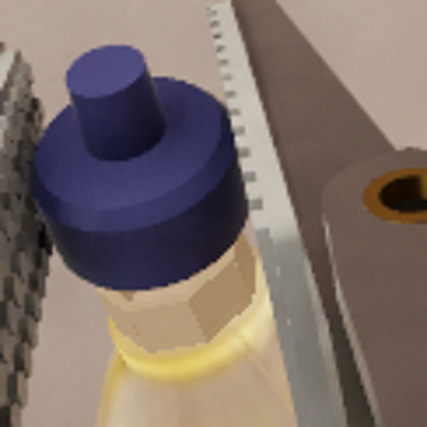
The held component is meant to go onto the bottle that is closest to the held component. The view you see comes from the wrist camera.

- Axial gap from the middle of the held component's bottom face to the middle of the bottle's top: 6.8 mm
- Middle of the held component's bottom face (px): (150,208)

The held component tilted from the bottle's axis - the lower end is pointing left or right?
Left

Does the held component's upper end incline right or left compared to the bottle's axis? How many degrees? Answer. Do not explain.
6° right
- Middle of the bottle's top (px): (167,253)
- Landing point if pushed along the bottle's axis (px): (171,250)
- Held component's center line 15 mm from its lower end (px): (120,117)

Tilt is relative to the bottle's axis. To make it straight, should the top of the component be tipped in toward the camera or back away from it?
It should be tipped 14 degrees back away from the camera.
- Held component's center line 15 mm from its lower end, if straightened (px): (101,108)
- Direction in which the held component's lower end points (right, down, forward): [0.22, 0.78, 0.59]
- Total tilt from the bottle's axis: 15°
